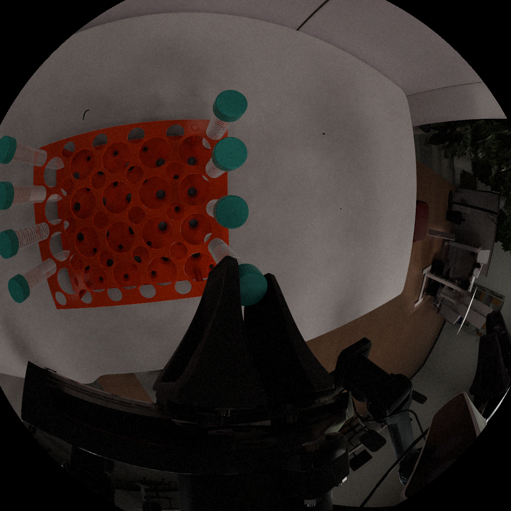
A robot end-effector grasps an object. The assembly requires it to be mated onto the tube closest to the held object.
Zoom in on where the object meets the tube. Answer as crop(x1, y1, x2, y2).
crop(190, 230, 290, 330)
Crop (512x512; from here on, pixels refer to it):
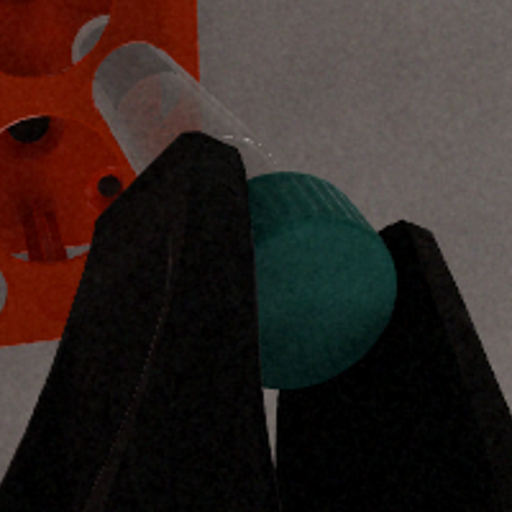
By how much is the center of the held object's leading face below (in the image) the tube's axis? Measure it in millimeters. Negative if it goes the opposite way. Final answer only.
0.4
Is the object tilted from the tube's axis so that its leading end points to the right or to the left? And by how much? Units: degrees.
left, 1 degree
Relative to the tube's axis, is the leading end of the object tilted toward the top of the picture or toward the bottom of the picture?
up
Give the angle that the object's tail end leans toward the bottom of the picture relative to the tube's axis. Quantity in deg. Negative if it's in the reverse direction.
7
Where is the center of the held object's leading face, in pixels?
[272, 259]
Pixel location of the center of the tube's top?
[223, 193]
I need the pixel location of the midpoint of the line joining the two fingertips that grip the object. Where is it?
[273, 217]
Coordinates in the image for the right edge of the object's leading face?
[362, 245]
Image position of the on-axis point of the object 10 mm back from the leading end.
[303, 306]
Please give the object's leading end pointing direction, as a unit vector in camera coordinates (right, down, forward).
[-0.37, -0.38, 0.85]
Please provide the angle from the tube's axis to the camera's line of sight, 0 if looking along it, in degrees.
24 degrees
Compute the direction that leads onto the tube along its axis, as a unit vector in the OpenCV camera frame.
[-0.35, -0.27, 0.90]
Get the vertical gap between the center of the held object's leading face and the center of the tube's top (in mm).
21.4 mm
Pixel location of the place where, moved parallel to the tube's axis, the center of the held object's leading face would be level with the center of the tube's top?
[222, 196]
